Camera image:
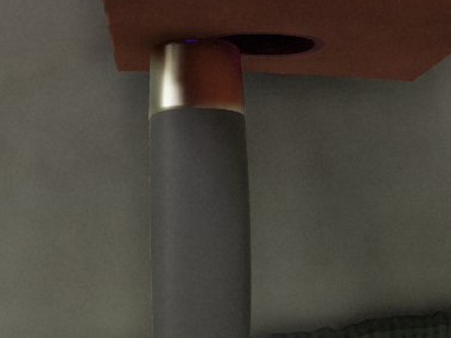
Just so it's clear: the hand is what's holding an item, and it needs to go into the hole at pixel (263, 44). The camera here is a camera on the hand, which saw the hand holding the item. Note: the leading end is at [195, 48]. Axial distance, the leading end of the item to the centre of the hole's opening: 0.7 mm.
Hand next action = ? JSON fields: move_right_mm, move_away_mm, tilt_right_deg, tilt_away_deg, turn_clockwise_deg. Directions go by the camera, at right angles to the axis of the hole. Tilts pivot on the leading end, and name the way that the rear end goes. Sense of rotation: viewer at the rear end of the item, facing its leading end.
{"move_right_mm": 11.0, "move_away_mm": 0.2, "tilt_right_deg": -1, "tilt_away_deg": 10, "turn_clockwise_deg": 0}
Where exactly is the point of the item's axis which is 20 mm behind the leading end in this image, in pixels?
[198, 165]
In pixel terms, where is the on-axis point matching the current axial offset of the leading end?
[264, 48]
